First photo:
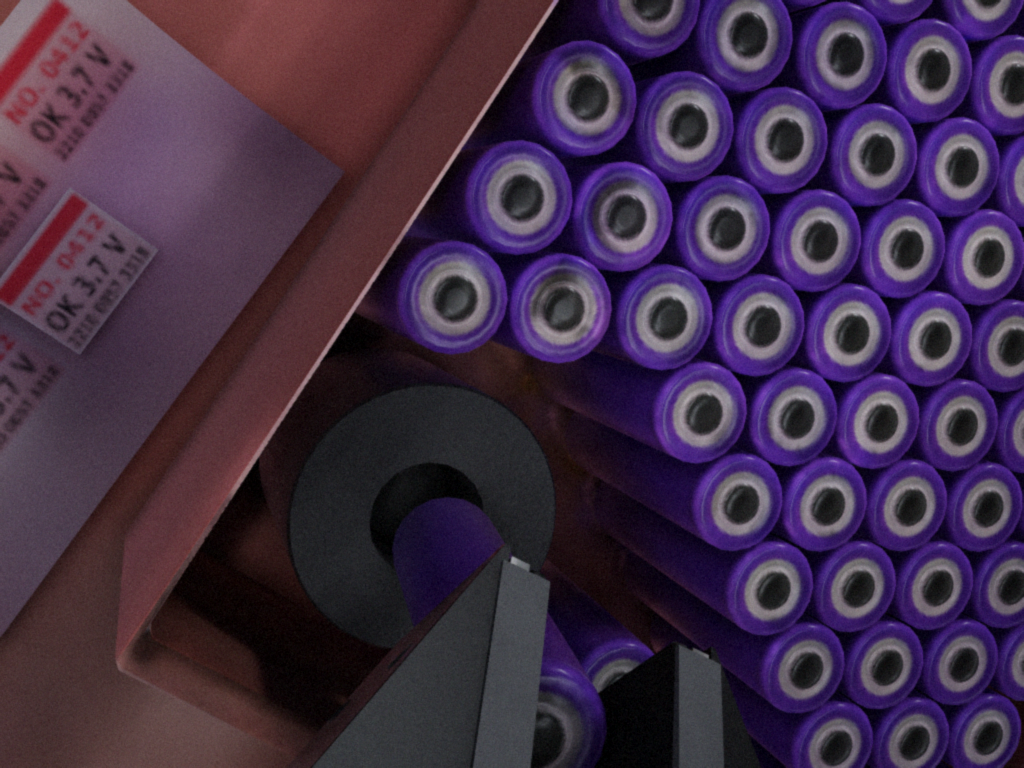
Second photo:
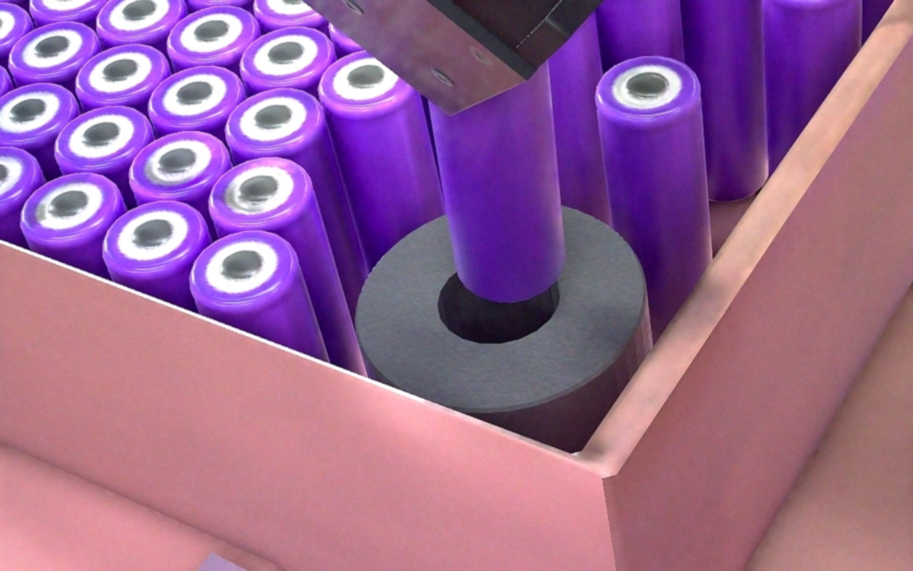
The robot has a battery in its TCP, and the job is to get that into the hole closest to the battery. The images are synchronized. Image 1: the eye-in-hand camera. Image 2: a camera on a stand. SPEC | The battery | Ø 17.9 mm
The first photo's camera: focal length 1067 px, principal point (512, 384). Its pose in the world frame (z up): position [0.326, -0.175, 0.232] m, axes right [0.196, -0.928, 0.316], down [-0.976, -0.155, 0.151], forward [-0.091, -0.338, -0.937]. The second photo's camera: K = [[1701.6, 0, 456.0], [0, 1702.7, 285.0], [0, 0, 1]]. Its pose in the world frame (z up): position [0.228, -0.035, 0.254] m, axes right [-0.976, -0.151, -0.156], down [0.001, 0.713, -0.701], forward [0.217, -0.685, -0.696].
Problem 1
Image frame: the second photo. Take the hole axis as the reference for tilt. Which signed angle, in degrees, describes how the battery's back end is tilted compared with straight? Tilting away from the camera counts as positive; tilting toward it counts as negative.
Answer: -6°
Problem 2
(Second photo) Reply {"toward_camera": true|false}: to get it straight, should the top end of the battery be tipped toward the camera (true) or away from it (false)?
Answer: {"toward_camera": false}
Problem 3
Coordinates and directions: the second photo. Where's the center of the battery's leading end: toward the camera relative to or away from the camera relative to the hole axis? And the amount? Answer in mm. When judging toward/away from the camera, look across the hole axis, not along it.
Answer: away, 1.1 mm
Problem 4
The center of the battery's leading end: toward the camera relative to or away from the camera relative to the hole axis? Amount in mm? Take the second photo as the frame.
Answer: away, 1.1 mm
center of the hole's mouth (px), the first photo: (427, 519)
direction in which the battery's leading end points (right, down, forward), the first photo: [-0.22, -0.20, 0.96]
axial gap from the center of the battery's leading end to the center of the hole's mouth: 6.3 mm
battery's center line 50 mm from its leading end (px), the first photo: (506, 681)
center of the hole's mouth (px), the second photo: (498, 298)
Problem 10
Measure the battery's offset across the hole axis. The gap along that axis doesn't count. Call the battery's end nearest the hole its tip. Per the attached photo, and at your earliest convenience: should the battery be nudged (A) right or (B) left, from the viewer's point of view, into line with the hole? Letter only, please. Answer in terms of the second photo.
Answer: B
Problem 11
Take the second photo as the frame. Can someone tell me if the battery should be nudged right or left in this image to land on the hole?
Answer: It should be nudged left.
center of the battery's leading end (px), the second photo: (510, 263)
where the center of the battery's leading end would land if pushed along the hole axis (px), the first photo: (434, 535)
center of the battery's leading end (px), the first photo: (444, 545)
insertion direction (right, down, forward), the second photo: [0.16, 0.70, 0.70]
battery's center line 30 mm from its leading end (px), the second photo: (494, 135)
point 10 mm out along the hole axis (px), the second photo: (490, 255)
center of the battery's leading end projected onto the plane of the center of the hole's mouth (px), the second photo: (515, 290)
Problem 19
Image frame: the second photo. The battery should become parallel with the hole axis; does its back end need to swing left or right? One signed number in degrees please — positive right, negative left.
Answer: -2
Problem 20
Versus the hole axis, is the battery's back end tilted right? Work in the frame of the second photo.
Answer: yes
